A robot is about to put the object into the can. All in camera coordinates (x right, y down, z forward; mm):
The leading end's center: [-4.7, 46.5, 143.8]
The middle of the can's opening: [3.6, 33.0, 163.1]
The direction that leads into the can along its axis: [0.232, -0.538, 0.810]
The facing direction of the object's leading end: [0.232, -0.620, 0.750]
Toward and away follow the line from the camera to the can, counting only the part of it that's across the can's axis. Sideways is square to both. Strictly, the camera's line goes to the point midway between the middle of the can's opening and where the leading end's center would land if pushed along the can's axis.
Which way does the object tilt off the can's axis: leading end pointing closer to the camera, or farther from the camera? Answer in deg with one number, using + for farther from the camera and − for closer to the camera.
-6

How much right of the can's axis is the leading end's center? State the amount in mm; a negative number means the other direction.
-2

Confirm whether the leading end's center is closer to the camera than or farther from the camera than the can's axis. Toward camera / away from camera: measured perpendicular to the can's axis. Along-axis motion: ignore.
Farther
